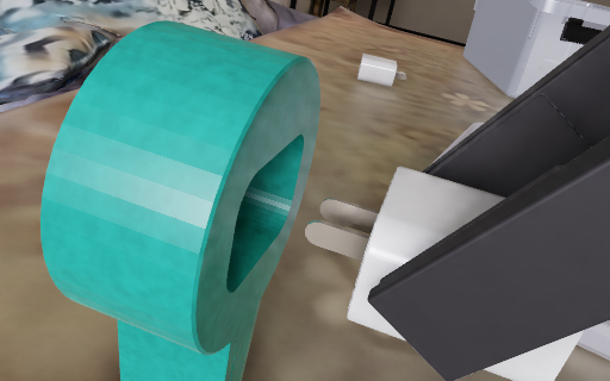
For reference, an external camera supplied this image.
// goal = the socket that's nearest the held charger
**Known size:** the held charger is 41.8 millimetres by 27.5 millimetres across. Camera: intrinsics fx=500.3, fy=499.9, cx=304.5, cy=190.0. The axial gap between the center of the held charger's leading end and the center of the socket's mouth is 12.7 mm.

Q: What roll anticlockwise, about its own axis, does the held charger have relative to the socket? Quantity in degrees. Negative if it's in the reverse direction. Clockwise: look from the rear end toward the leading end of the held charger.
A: 2.4
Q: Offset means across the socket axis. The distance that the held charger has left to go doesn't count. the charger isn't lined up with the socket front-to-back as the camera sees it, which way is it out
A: forward, toward the camera
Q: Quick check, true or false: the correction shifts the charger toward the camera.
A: False
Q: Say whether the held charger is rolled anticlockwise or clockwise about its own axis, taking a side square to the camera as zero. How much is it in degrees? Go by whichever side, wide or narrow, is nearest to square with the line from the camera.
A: 31.4° anticlockwise
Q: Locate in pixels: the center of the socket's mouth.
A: [269, 208]
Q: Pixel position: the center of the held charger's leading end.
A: [313, 216]
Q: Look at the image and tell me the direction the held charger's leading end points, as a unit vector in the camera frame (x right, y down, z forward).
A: [-0.93, -0.30, 0.19]
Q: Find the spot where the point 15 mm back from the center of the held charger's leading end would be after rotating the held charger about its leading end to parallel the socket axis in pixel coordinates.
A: [371, 235]
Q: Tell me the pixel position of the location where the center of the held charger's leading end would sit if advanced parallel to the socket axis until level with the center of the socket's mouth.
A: [266, 200]
